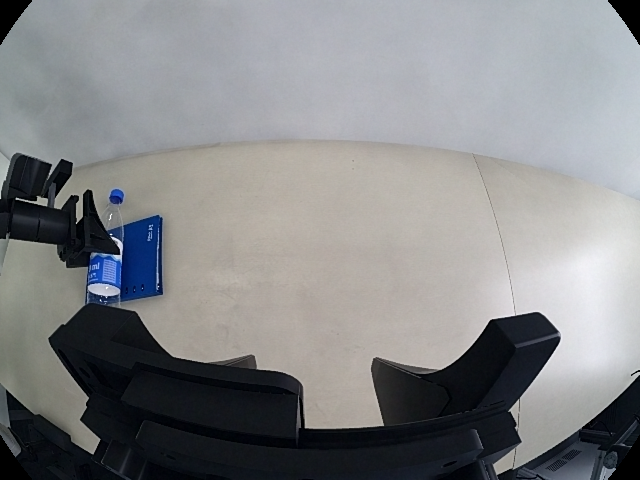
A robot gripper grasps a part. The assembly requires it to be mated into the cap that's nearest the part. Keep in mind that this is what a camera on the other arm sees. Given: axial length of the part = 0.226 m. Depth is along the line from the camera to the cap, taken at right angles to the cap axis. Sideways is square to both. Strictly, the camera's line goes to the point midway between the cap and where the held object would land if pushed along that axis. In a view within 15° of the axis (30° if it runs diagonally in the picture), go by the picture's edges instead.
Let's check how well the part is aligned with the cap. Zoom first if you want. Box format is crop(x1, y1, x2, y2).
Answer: crop(50, 170, 150, 270)
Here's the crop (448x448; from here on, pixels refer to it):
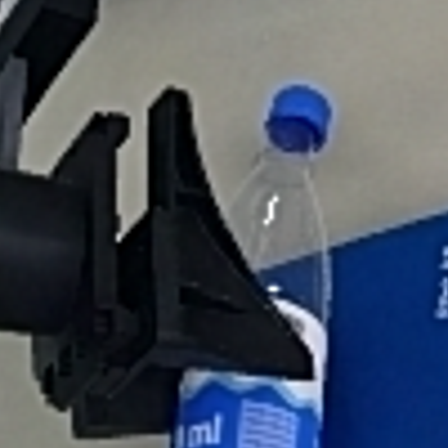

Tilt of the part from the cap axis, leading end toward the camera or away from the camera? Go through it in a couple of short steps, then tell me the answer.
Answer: If it were straight, the part would be seen about 56° from end-on
It's seen about 53° from end-on
Its rear end leans 56 - 53 = 3° toward the camera, so its leading end points away from the camera
=> Away

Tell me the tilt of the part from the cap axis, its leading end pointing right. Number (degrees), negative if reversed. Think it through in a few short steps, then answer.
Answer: Leading end at (290, 136)
50 mm back along its center line: (273, 229)
If it were straight, that would be at (268, 231)
The difference has a component of 4.2 px right
At about 2.1 px/mm, that's 4.2 / 2.1 = 2.0 mm
Its rear end leans asin(2.0 / 50) = 2° that way, so its leading end points left
=> -2
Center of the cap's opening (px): (295, 134)
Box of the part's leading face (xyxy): [265, 119, 315, 153]
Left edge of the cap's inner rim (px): (270, 127)
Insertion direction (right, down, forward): [-0.20, -0.88, 0.42]
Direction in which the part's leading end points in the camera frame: [-0.26, -0.87, 0.42]
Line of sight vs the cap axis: 56°
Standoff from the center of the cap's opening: 3.2 mm
